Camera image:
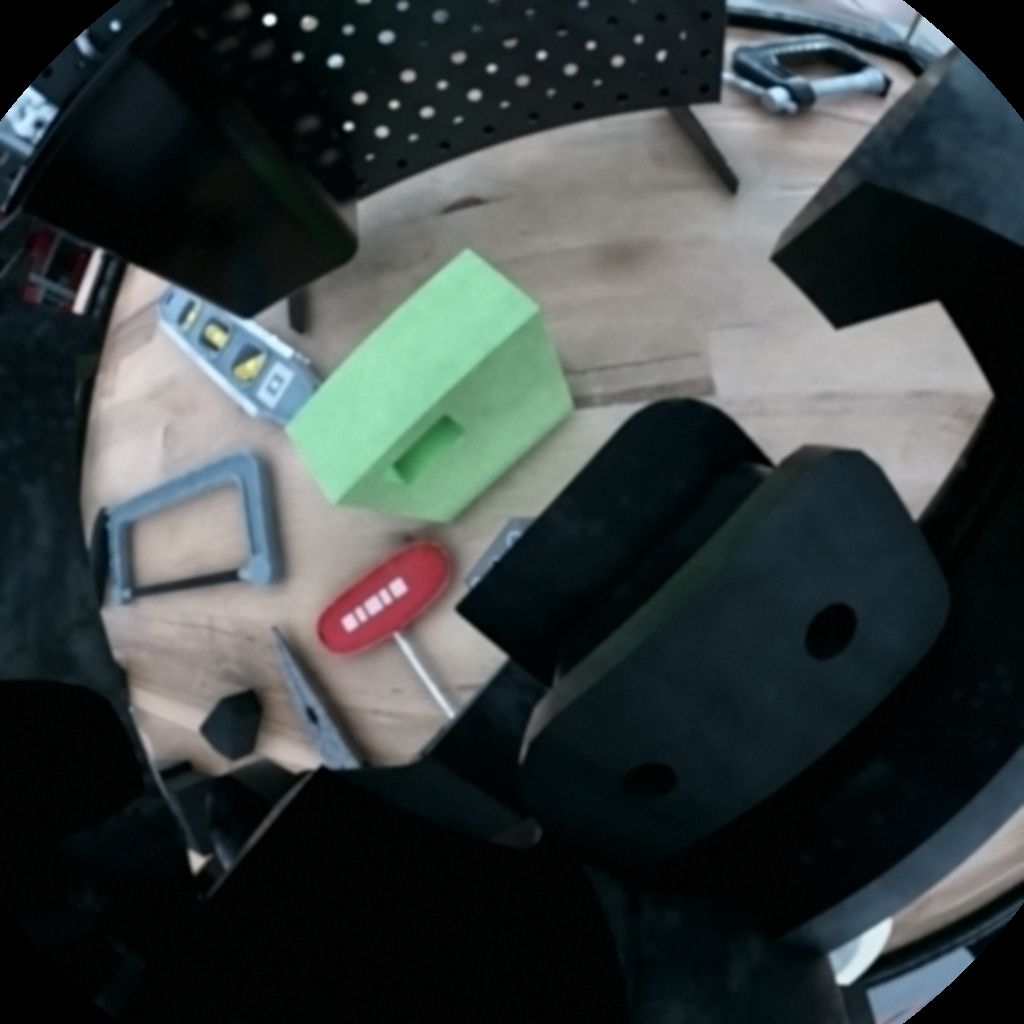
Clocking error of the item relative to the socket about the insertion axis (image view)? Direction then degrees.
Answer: CCW 20 deg

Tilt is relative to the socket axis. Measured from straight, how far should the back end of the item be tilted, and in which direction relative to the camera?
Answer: 12°, away from the camera

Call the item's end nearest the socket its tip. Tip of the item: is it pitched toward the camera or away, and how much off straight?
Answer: Away, 12°

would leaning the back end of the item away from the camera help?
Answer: yes
